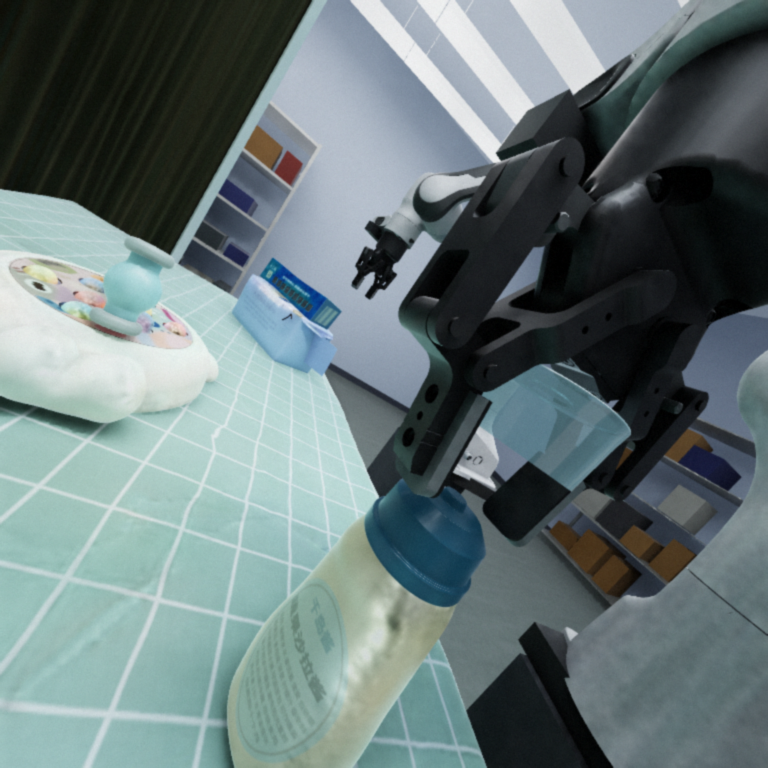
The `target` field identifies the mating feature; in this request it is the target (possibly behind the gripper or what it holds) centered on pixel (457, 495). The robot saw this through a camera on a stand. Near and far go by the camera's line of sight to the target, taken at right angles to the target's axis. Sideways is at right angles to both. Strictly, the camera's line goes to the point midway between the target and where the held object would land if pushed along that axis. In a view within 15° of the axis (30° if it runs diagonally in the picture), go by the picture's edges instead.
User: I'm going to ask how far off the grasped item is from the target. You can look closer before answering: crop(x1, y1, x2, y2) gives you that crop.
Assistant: crop(400, 340, 640, 580)
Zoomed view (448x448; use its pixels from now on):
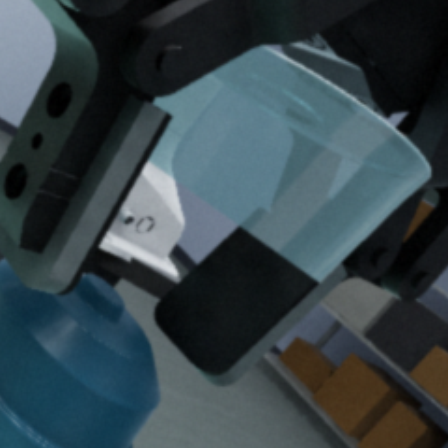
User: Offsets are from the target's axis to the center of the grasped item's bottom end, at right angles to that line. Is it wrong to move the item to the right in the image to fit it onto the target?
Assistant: Yes
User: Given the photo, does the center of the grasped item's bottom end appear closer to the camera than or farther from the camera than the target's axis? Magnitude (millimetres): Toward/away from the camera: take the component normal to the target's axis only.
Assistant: 3.5 mm closer
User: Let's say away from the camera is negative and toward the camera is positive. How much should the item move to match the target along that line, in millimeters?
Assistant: -3.5 mm
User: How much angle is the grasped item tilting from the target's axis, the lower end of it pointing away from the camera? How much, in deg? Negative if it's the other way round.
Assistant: -5
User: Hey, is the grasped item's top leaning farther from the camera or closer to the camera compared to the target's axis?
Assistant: farther
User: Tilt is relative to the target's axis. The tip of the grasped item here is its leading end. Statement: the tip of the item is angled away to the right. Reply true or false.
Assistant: true
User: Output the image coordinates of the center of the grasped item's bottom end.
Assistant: [204, 201]
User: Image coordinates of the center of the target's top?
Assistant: [107, 289]
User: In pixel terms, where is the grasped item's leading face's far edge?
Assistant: [203, 200]
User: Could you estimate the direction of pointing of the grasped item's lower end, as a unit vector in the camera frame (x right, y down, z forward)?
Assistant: [-0.58, 0.81, 0.06]
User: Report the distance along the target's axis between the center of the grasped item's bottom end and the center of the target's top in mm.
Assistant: 27.9 mm
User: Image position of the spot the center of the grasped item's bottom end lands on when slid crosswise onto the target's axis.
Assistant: [189, 188]
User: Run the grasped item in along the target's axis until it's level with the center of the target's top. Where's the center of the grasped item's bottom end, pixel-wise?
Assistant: [118, 306]
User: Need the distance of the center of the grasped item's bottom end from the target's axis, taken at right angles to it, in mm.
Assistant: 5.1
